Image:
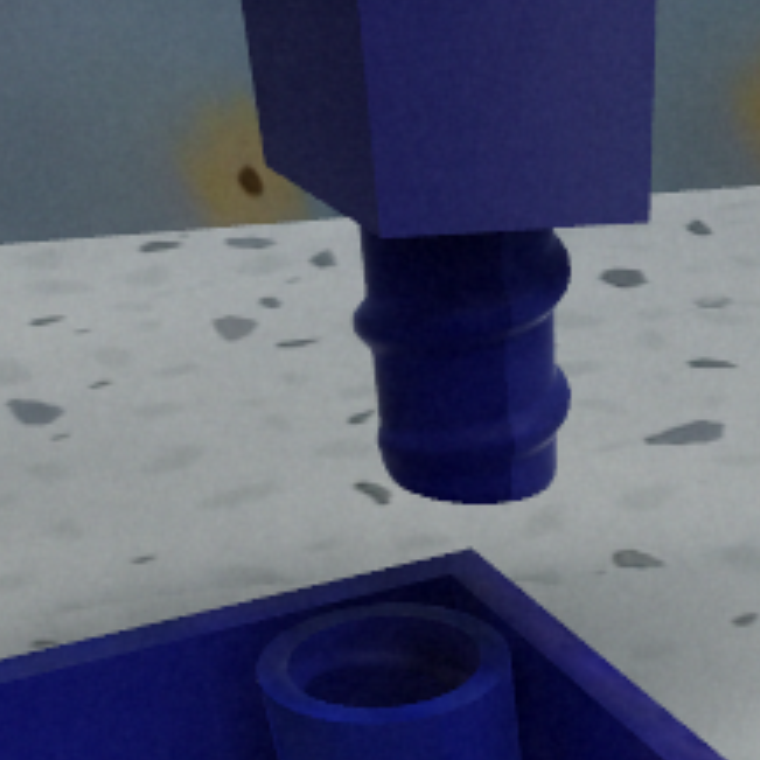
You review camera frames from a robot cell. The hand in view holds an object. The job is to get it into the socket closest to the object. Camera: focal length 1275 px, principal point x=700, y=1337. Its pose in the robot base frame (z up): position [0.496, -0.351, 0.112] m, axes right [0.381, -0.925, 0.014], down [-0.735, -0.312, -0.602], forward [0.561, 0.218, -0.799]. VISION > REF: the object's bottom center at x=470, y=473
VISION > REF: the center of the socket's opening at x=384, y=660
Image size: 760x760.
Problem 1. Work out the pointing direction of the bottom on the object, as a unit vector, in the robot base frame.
[-0.04, 0.04, -1.00]
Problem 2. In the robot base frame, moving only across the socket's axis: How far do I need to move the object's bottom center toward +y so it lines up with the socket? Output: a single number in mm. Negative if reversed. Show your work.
Move to the right ≈ -13.9 mm, along [0.55, -0.84, 0.00]
Move away from the viewer ≈ -2.5 mm, along [0.84, 0.55, 0.00]
y: -13.9 × -0.84 + -2.5 × 0.55 = 10.3 mm
=> 10.3
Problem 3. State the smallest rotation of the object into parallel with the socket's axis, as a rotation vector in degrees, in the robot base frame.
[-3, -3, 0]
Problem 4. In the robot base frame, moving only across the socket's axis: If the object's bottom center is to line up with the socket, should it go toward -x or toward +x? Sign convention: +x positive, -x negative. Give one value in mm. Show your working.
Move to the right ≈ -13.9 mm, along [0.55, -0.84, 0.00]
Move away from the viewer ≈ -2.5 mm, along [0.84, 0.55, 0.00]
x: -13.9 × 0.55 + -2.5 × 0.84 = -9.7 mm
=> -9.7
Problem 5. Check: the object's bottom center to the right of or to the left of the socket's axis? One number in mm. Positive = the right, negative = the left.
13.9
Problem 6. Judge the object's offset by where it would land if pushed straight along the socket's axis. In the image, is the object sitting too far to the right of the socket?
Yes
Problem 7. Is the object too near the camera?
No
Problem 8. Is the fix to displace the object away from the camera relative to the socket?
No
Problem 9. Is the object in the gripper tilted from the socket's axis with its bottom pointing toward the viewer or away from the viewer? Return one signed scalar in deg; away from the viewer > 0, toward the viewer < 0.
-1
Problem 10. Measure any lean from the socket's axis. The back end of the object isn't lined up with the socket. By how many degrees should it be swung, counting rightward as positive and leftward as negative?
-4°
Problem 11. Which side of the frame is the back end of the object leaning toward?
Right
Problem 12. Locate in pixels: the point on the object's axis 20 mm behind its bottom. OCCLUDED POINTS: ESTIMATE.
x=458, y=260
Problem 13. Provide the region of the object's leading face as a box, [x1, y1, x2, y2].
[383, 442, 556, 506]
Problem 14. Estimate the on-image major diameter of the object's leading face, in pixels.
174
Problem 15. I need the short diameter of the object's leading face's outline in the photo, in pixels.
63
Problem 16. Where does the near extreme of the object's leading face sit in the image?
x=478, y=506
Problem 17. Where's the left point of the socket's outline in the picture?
x=285, y=667
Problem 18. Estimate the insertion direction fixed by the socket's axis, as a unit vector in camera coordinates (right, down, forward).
[-0.01, 0.60, 0.80]
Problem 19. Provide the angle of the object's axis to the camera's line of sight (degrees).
72
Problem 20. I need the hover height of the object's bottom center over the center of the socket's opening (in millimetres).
19.7
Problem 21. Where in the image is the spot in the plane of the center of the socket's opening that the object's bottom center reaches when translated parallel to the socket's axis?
x=489, y=643
